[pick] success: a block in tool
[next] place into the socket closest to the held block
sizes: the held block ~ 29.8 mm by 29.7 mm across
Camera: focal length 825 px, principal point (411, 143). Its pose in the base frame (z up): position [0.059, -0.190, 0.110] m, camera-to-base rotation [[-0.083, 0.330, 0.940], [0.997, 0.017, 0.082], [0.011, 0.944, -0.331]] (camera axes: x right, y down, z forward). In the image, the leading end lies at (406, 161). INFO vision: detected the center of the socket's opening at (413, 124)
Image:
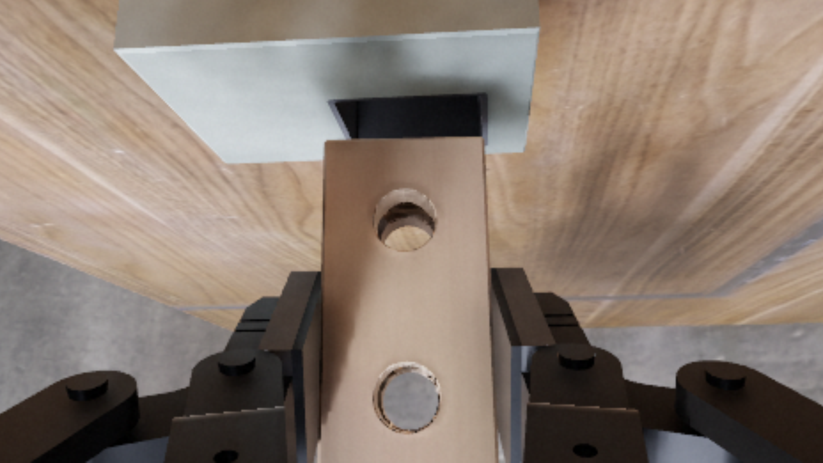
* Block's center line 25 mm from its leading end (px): (407, 285)
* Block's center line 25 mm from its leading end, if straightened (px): (407, 285)
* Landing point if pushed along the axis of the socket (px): (405, 100)
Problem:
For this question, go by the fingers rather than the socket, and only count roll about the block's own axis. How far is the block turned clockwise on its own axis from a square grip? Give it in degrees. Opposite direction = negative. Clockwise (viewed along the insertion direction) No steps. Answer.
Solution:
-1
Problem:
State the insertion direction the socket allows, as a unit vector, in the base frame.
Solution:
[0.00, 0.00, -1.00]
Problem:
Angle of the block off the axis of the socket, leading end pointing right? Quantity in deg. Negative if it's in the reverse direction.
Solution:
0
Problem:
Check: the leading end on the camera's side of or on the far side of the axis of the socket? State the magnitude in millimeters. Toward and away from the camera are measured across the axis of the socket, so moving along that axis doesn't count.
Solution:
14.4 mm to the camera's side
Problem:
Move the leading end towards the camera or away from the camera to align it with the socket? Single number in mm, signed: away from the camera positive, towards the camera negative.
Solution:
14.4
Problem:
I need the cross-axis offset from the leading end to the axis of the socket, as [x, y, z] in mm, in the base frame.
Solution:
[14.2, 2.8, 0.0]
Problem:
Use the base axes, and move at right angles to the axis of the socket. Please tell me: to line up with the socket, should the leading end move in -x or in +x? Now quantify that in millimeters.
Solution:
14.2 mm +x
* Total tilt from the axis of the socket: 1 degree
